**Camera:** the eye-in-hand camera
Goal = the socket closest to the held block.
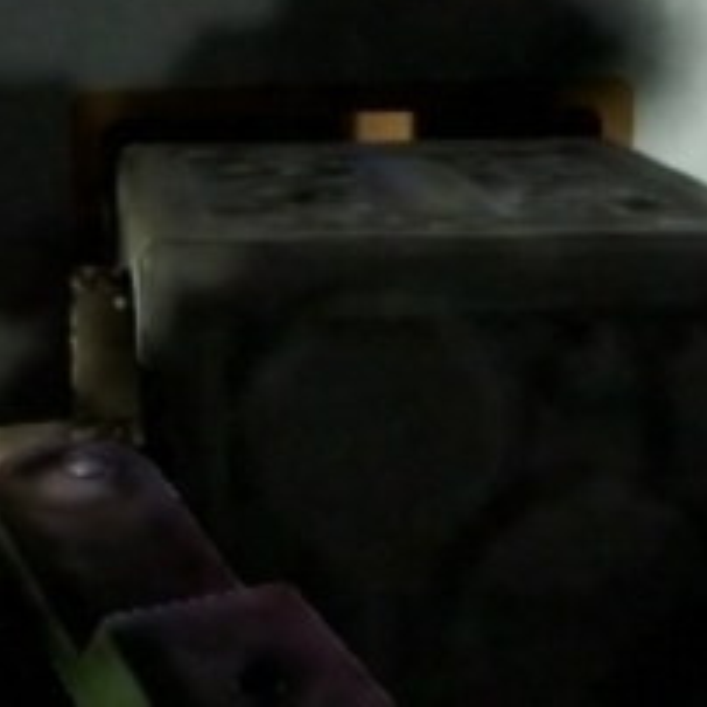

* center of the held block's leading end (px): (365, 387)
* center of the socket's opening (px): (350, 354)
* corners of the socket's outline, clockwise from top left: (99, 120), (602, 106), (591, 579), (115, 585)
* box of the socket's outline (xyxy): [99, 106, 602, 585]
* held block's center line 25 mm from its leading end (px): (410, 462)
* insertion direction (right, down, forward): [0.05, -0.20, 0.98]
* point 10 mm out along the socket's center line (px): (361, 386)
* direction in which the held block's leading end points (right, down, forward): [0.01, -0.11, 0.99]
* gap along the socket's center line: 11.8 mm
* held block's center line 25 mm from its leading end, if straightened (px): (399, 485)
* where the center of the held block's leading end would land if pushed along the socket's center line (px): (352, 349)

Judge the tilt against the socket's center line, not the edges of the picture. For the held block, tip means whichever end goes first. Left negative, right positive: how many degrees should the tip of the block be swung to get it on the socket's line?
4°

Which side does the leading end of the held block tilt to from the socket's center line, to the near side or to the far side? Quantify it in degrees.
4 degrees to the far side

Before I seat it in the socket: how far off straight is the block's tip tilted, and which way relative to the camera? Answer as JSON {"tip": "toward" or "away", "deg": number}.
{"tip": "away", "deg": 4}

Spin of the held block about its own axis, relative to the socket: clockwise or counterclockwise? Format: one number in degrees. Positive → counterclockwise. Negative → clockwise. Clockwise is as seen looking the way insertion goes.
-1
